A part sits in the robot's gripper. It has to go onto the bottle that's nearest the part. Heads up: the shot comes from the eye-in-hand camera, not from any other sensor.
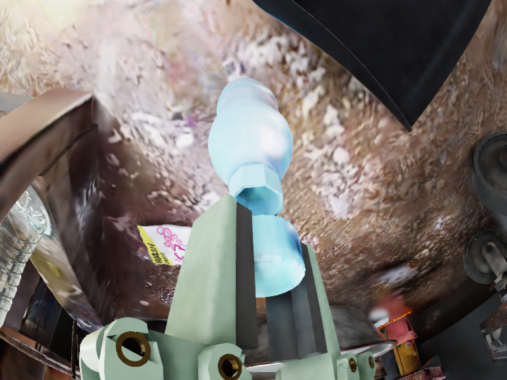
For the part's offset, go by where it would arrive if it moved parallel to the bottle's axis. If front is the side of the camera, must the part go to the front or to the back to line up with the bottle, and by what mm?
To the front, 3 mm.
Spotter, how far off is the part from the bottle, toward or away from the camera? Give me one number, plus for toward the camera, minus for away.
-3 mm
